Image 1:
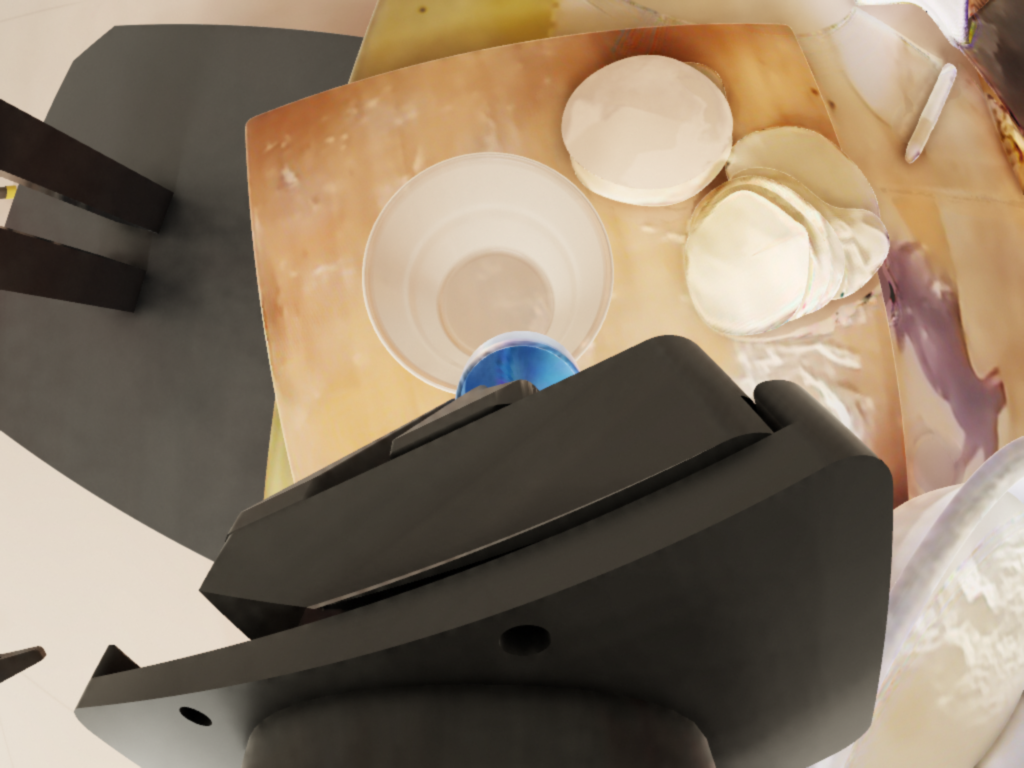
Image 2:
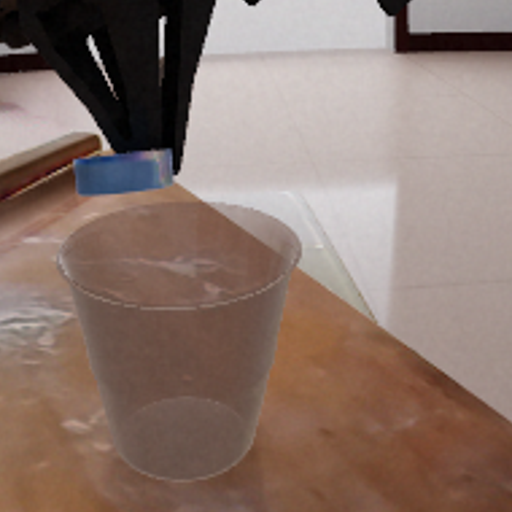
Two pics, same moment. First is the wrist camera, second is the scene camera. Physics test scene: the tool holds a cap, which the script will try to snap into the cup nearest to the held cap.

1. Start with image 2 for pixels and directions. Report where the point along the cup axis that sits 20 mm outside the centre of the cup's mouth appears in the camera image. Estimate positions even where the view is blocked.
(175, 183)
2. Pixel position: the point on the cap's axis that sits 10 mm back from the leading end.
(122, 161)
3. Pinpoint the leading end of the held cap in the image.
(125, 190)
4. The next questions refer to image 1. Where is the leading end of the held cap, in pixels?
(521, 390)
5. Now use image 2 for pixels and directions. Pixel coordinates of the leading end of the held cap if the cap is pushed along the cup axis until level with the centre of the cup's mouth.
(127, 209)
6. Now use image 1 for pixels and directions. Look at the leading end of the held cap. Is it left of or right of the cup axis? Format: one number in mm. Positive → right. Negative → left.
10.1
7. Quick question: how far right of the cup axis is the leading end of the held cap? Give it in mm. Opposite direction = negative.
10.1
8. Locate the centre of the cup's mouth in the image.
(486, 268)
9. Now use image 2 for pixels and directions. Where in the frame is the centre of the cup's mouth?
(178, 245)
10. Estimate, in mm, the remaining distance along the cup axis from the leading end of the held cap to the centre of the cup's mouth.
6.8 mm
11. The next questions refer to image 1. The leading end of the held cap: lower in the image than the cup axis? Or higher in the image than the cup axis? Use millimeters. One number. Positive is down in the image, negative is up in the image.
34.9
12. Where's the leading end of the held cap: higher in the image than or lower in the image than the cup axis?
Lower
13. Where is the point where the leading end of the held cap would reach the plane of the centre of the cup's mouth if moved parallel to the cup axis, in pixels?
(521, 390)
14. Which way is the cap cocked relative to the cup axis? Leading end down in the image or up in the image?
Up
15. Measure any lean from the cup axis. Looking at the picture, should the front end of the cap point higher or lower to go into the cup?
lower
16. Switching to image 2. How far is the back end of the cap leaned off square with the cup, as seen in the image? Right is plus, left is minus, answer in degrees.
-2°
